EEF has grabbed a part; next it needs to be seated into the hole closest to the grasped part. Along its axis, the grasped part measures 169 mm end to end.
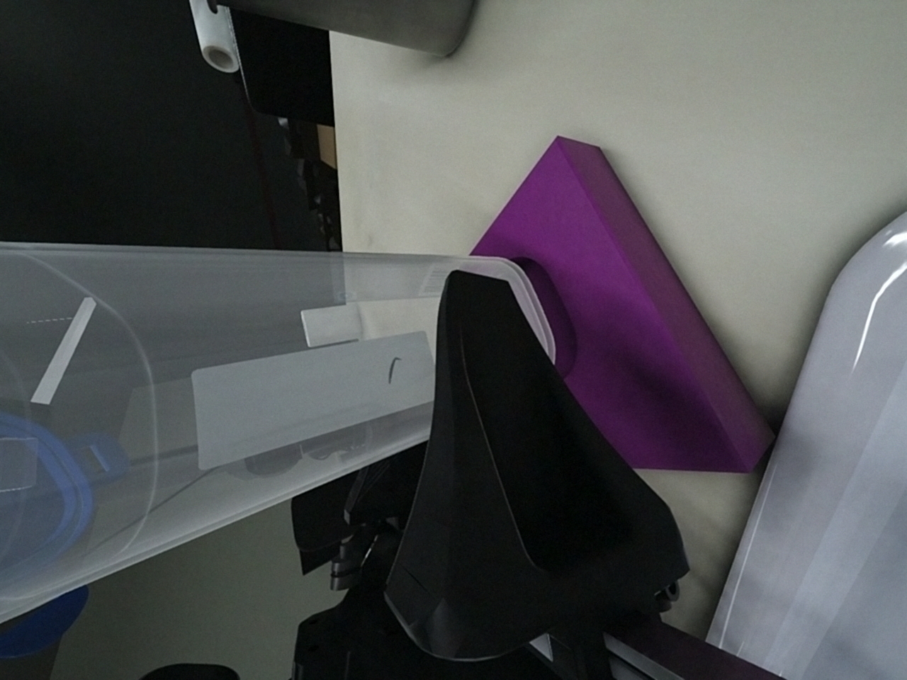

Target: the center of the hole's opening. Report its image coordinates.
[514, 329]
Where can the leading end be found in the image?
[500, 333]
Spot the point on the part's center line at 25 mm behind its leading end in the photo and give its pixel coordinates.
[454, 342]
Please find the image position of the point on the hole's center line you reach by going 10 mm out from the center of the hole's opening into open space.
[499, 332]
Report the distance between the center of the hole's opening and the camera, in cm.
13.9 cm
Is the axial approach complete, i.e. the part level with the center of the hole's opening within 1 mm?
no
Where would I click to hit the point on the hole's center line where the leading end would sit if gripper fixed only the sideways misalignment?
[494, 333]
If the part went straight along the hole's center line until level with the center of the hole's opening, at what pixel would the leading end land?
[521, 328]
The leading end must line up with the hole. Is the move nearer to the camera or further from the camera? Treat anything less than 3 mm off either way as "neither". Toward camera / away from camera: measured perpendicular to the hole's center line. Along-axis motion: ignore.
further
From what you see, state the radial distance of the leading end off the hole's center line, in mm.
4.2
